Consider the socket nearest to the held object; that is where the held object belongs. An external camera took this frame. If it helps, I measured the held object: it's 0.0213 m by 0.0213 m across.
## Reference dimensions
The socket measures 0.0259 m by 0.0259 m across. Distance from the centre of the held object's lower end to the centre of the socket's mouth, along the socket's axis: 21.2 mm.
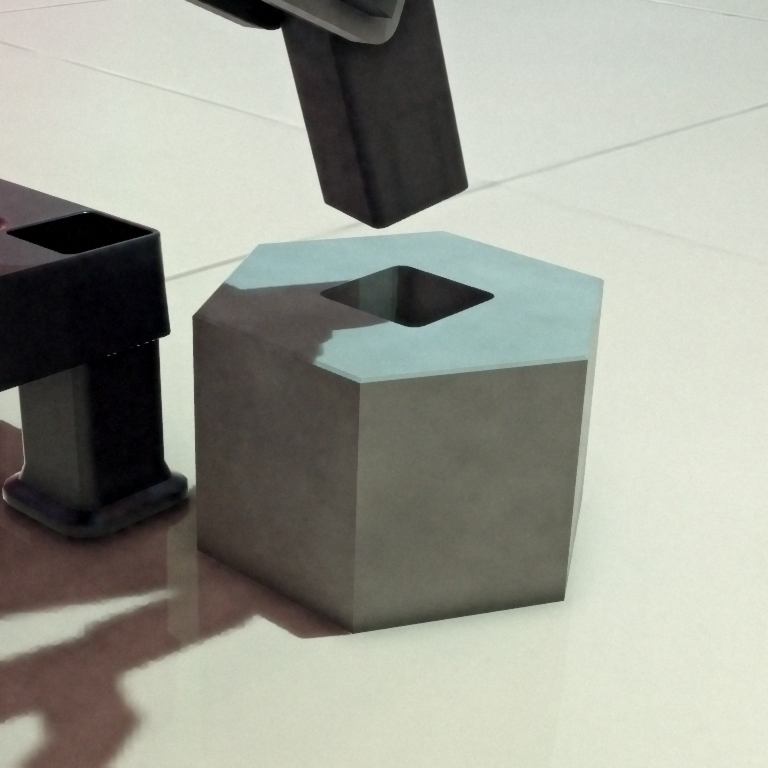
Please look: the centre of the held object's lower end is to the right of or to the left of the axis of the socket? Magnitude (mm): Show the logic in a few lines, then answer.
Leading end at (395, 195), socket at (407, 294)
Gap along the axis ≈ 21.2 mm
Pushed straight in, it lands at (391, 300)
Its miss has a component of 15.6 px to the left
Scale that way ≈ 5.13 px/mm
Offset = 15.6 / 5.13 = 3.0 mm
Final answer: 3.0 mm left
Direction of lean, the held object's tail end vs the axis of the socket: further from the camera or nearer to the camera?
nearer
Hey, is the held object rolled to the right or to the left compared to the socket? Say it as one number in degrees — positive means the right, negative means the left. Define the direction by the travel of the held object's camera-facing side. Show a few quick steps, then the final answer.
Across its leading end, its midline runs from (348, 216) to (441, 174)
Matched to the socket, that would run from (358, 220) to (431, 171)
So it's rolled about 16° to the left
Final answer: -16
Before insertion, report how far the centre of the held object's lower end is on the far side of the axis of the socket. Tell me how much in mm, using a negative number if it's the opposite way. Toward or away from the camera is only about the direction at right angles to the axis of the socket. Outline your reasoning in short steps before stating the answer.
Leading end at (395, 195), socket at (407, 294)
Gap along the axis ≈ 21.2 mm
Pushed straight in, it lands at (391, 300)
Its miss has a component of 6.4 px nearer to the camera
Scale that way ≈ 1.81 px/mm
Offset = 6.4 / 1.81 = 3.5 mm
Final answer: -3.5
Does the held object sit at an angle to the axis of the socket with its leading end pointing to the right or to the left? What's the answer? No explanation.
right
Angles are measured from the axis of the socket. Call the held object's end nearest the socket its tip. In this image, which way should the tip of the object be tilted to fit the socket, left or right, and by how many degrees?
Left, 13 degrees
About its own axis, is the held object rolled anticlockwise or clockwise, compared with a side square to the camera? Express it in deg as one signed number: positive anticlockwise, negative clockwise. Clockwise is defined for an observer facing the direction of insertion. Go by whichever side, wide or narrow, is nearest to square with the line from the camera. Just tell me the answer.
28
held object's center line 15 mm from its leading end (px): (379, 121)
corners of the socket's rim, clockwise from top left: (314, 293), (401, 263), (500, 295), (414, 329)
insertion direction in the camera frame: [-0.03, 0.91, 0.41]
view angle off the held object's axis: 66 degrees
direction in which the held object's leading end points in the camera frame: [0.20, 0.84, 0.51]
